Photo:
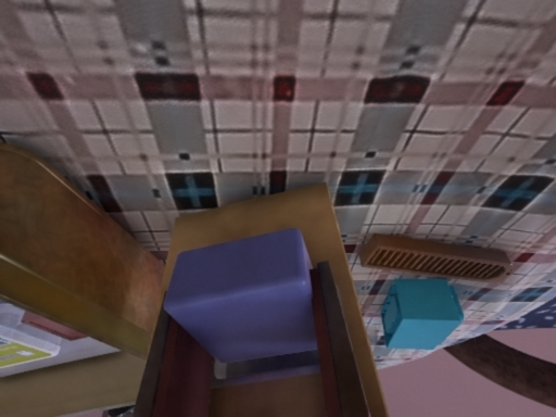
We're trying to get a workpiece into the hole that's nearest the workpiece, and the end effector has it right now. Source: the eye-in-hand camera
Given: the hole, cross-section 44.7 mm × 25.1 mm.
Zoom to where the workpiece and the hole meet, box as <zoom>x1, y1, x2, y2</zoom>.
<zoom>130, 157, 390, 417</zoom>
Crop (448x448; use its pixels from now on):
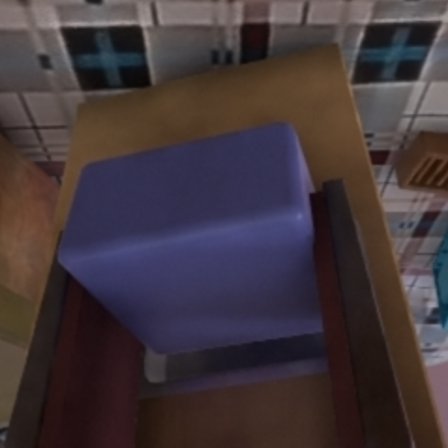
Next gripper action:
Tilt the workpiece's rear end 6° down in the image, pivoting on its leading end. Then push it straight in.
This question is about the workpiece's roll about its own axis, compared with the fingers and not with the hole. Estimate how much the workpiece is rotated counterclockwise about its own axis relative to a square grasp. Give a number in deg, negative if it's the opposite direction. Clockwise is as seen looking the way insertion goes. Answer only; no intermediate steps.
0
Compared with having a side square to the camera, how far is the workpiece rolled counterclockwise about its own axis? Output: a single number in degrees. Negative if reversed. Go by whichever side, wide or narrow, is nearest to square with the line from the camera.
-29
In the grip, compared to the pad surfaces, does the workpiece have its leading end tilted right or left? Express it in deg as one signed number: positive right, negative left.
0
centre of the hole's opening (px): (246, 302)
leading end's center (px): (245, 297)
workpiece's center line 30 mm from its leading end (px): (197, 218)
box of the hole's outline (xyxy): [143, 228, 363, 384]
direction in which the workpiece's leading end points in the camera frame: [0.26, 0.71, 0.65]
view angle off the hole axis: 24°
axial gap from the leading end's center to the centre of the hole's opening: 0.002 m
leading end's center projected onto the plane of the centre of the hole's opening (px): (248, 300)
